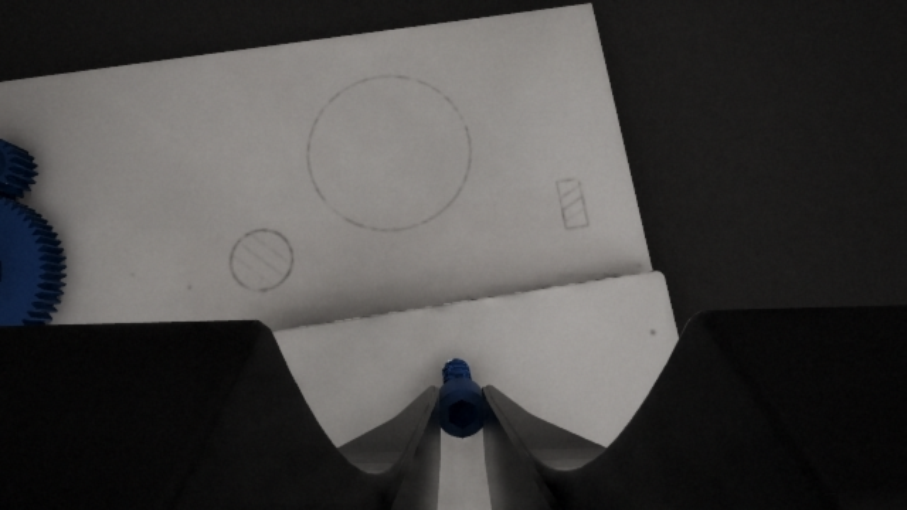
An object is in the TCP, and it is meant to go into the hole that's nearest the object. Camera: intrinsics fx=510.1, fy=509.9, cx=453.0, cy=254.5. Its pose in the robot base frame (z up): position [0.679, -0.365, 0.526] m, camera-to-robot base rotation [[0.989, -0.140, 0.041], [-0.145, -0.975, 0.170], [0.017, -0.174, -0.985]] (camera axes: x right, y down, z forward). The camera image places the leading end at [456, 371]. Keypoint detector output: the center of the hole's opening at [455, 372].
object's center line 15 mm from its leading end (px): [459, 392]
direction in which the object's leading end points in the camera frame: [-0.05, -0.14, 0.99]
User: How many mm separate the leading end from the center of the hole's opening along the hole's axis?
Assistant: Unclear from nearly end-on: roughly 4 to 22 mm. A look from the side would help.
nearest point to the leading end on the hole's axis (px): [456, 375]
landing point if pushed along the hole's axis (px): [455, 369]
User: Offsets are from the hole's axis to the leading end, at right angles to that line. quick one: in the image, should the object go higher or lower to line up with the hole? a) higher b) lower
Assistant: b
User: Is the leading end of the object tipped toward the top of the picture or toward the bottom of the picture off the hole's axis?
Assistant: up
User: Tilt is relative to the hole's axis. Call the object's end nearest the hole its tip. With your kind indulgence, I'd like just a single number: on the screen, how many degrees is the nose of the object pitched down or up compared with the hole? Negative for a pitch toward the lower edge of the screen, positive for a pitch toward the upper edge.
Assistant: +18°
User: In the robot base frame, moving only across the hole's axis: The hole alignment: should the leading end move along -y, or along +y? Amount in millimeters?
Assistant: -y, 1 mm
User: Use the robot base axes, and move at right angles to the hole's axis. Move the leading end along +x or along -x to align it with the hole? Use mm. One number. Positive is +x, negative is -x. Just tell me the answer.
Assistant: 0
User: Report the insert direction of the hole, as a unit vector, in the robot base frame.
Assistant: [0.00, 0.00, -1.00]
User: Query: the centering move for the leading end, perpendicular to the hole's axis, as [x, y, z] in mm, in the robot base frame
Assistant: [0.0, -1.2, 0.0]
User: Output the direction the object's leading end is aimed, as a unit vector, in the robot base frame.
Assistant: [0.02, 0.31, -0.95]
